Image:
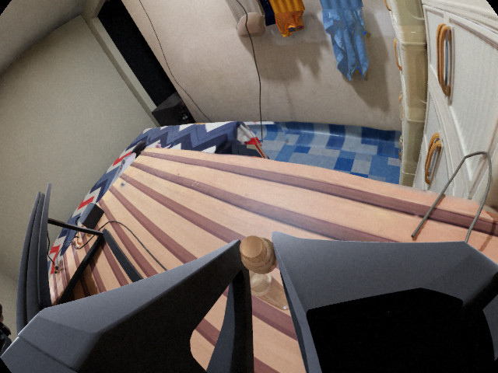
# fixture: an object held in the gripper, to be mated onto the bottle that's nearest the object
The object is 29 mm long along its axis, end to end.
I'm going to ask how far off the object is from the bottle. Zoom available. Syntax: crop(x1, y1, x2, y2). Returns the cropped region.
crop(190, 190, 330, 330)
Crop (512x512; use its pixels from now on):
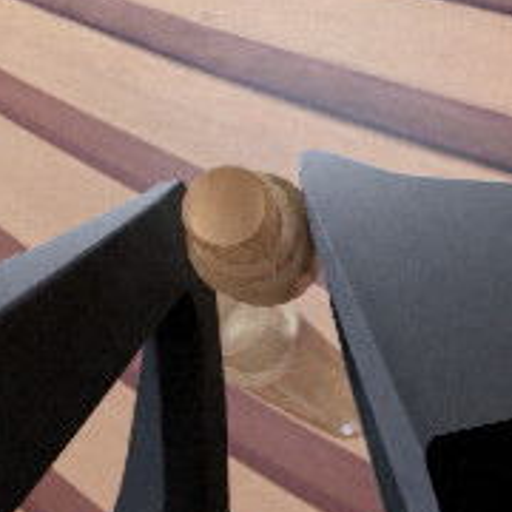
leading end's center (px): [266, 250]
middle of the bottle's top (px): [227, 316]
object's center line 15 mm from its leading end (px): [248, 232]
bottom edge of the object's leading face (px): [270, 307]
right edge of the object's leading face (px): [323, 241]
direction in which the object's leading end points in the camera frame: [0.18, 0.45, 0.87]
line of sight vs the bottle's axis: 28°
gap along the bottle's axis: 5 mm
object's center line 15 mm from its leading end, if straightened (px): [219, 199]
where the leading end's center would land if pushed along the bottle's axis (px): [279, 264]
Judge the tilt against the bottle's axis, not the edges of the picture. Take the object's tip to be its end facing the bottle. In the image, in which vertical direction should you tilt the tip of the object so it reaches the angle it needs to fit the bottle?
Down
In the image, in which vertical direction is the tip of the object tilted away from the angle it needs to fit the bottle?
Up
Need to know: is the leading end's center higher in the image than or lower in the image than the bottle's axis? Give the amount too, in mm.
higher, 6 mm
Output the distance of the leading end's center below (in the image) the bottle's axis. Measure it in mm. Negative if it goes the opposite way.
-6
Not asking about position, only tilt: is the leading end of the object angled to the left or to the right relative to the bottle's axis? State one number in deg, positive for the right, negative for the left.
-11
